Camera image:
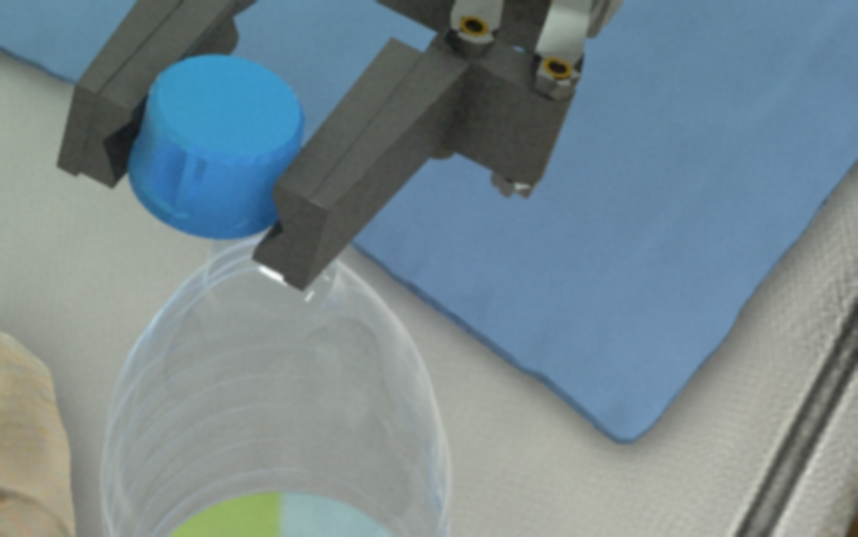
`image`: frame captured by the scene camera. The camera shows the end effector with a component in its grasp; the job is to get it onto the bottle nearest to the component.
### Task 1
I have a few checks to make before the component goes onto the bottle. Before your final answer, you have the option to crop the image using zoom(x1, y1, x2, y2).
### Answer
zoom(0, 0, 370, 370)
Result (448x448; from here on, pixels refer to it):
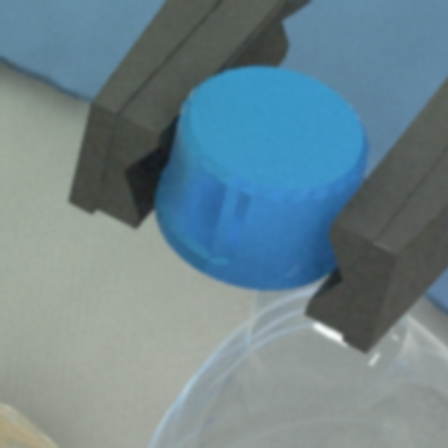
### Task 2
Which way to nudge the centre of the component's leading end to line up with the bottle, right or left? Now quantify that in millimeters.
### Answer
11.8 mm right
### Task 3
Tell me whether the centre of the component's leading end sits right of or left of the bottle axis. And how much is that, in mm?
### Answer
11.8 mm left
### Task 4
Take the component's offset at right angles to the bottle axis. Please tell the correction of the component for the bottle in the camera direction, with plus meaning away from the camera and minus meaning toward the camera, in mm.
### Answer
-14.3 mm
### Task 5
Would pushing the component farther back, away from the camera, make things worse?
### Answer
Yes
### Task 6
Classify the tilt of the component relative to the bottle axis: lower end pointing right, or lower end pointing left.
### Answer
Left
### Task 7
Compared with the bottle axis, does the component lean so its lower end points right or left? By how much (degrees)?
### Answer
12° left
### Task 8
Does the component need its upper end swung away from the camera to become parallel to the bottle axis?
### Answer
No
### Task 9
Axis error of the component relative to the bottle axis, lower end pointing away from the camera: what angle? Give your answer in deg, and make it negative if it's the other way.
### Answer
-15
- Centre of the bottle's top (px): [328, 317]
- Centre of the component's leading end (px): [253, 218]
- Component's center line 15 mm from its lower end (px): [270, 152]
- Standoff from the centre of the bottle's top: 8.5 mm
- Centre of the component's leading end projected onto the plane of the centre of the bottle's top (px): [254, 245]
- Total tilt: 19°
